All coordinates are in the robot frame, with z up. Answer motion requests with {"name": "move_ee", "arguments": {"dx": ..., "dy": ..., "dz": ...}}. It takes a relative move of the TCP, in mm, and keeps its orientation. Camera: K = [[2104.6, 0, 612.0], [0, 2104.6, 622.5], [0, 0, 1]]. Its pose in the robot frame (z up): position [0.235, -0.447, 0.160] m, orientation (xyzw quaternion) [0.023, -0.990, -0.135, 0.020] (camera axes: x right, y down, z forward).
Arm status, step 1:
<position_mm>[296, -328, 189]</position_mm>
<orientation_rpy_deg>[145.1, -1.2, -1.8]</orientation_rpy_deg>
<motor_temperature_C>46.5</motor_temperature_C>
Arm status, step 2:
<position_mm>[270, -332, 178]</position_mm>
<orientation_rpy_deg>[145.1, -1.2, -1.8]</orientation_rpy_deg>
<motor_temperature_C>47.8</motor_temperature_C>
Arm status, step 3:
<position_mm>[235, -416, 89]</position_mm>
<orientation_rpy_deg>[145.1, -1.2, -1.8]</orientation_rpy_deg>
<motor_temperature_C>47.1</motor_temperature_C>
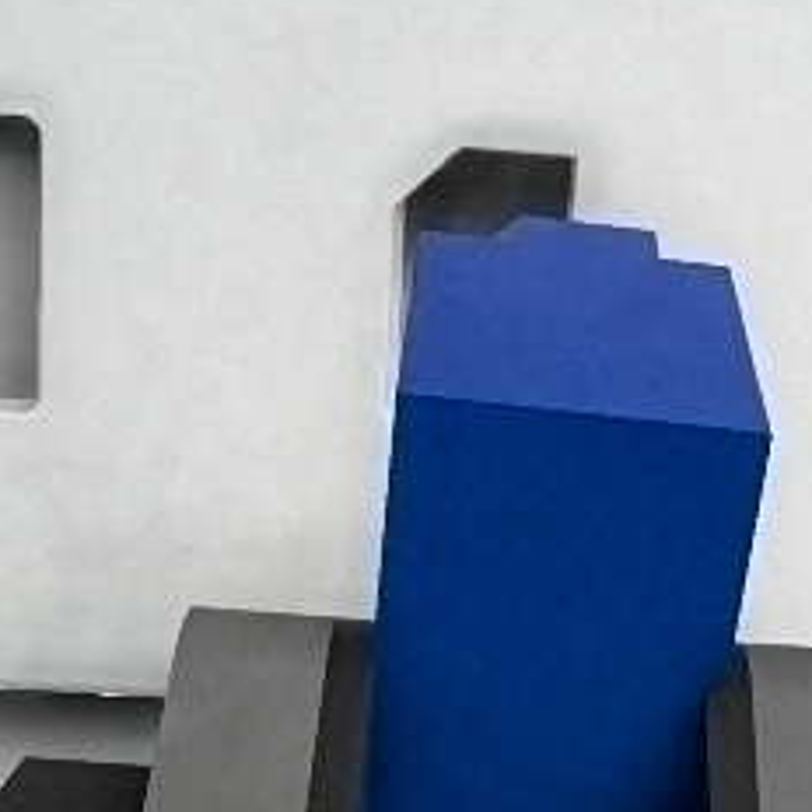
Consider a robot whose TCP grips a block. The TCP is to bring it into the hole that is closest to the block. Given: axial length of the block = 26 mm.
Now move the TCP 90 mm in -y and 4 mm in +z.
{"name": "move_ee", "arguments": {"dx": 0, "dy": -90, "dz": 4}}
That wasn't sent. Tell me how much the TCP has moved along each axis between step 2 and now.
[-35, -84, -89]
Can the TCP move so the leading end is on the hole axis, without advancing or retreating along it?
{"name": "move_ee", "arguments": {"dx": 4, "dy": 0, "dz": 0}}
